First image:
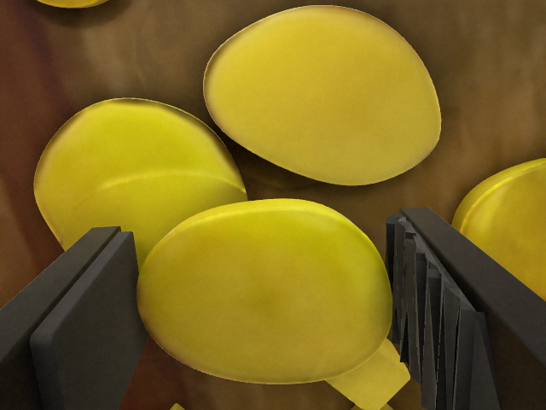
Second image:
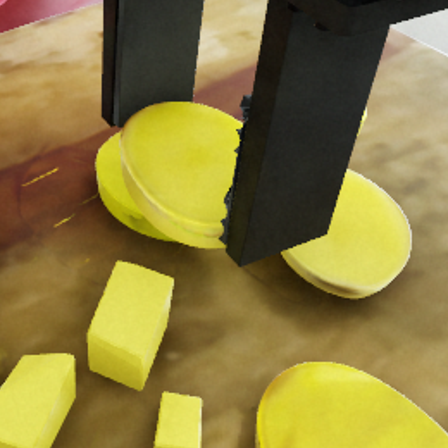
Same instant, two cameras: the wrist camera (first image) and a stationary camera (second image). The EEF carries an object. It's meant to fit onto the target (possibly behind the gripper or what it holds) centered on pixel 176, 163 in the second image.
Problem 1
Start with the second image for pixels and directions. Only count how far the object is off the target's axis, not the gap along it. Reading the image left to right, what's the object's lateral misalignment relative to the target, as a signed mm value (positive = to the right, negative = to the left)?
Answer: +6.4 mm

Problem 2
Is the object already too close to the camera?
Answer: Yes
